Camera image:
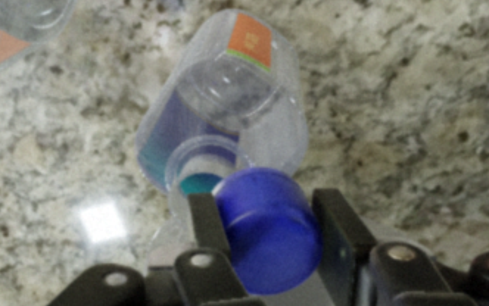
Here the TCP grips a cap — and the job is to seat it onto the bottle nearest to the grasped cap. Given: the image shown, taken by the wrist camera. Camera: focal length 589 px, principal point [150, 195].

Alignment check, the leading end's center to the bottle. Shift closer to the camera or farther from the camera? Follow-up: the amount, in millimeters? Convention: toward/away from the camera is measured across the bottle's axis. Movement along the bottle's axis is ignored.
7 mm farther
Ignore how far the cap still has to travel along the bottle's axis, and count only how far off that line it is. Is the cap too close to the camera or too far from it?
Too close
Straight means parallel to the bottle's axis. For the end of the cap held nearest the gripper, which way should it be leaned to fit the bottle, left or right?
left
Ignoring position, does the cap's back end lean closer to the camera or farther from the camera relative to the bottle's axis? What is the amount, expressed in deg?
0 degrees
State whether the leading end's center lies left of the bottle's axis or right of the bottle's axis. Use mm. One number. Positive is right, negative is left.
+16
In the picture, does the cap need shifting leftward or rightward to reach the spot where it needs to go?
It needs shifting leftward.
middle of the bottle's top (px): [205, 202]
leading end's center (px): [255, 212]
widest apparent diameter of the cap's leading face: 104 px
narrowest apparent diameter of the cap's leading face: 87 px
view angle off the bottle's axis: 28 degrees
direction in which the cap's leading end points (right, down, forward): [-0.02, -0.47, 0.88]
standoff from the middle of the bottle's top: 15 mm
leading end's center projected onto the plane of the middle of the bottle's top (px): [256, 191]
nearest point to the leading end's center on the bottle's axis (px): [200, 223]
